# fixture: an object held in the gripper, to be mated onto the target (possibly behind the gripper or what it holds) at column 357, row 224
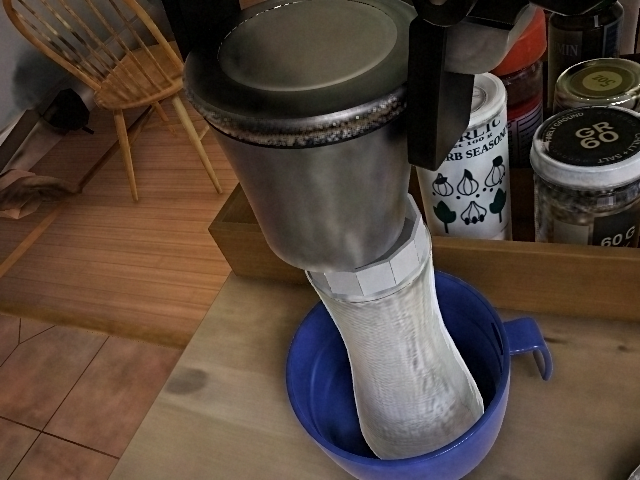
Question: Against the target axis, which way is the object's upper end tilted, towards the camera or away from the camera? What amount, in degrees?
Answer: towards, 6°
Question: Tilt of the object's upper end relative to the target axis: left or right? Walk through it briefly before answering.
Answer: Bottom at [333, 216]
50 mm back along its center line: [313, 87]
If it were straight, that would be at [284, 86]
The difference has a component of 27.0 px right
At about 3.71 px/mm, that's 27.0 / 3.71 = 7.3 mm
Its upper end leans asin(7.3 / 50) = 8° that way, so its bottom points left
=> right
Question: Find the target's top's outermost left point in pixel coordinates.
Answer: [298, 245]
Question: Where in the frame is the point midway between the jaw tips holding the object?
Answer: [324, 130]
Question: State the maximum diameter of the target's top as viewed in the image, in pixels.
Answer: 125 px
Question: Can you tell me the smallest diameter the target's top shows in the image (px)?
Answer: 83 px
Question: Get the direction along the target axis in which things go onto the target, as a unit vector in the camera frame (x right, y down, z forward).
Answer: [0.28, 0.68, 0.67]
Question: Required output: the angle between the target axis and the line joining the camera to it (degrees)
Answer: 48°
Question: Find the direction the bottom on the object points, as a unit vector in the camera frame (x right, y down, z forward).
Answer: [0.12, 0.66, 0.74]
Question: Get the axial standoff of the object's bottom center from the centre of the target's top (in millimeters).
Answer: 7.6 mm
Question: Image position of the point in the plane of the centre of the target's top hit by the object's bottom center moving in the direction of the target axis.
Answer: [338, 232]
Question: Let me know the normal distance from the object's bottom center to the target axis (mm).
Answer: 7.1 mm
